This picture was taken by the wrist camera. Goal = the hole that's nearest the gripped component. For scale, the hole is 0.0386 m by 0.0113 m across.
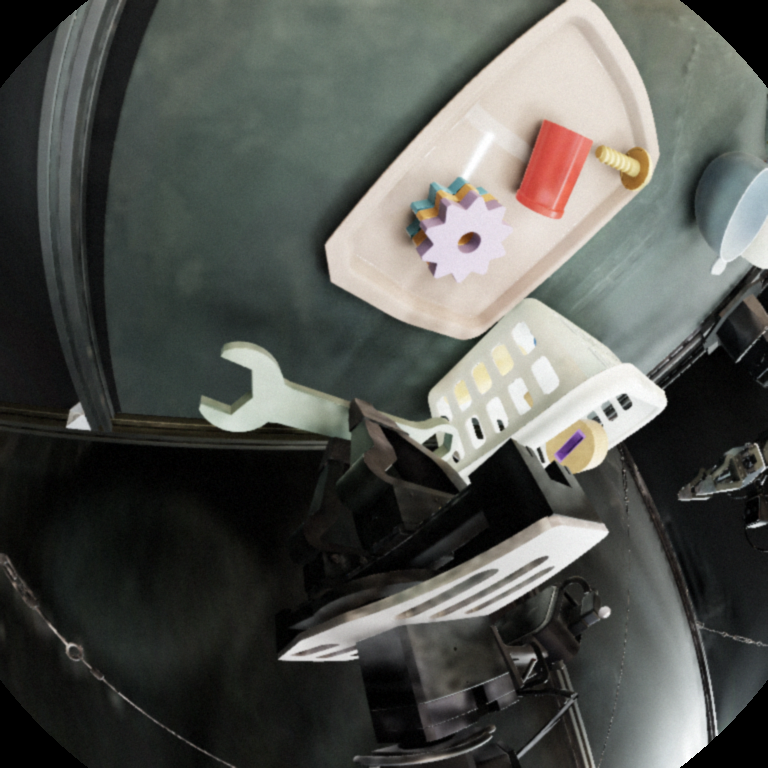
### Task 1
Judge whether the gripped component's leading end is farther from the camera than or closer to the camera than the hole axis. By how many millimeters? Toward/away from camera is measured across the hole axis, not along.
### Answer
farther, 4.1 mm
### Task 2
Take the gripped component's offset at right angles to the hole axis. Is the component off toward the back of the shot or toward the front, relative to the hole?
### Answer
Toward the back
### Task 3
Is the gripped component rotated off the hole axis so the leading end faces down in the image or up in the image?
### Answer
down
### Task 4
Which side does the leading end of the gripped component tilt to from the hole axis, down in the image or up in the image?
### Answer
down
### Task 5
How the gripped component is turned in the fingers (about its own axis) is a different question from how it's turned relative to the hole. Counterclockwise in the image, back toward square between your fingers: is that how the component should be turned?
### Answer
No
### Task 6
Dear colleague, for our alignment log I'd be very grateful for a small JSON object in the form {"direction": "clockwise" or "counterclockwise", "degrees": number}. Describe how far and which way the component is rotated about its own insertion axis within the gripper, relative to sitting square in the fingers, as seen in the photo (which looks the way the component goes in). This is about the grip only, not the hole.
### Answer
{"direction": "counterclockwise", "degrees": 15}
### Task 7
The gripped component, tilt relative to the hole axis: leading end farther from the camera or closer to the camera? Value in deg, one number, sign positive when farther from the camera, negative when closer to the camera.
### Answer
3
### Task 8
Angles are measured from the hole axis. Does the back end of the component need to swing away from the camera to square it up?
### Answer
Yes
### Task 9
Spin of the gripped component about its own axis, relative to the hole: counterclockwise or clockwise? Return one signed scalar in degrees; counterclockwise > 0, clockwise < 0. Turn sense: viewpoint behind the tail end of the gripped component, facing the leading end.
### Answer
15
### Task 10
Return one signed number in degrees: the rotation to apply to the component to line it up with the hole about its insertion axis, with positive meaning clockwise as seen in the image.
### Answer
15
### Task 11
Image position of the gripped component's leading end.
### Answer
[450, 448]
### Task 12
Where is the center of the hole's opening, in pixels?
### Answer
[569, 446]
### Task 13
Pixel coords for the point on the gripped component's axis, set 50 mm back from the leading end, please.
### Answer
[397, 434]
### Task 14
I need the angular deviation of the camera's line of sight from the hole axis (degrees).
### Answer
23 deg
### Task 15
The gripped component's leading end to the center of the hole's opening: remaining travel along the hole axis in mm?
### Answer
Hard to tell at this size: probably 196 to 238 mm. A closer look would settle it.
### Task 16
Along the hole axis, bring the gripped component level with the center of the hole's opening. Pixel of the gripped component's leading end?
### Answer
[566, 442]
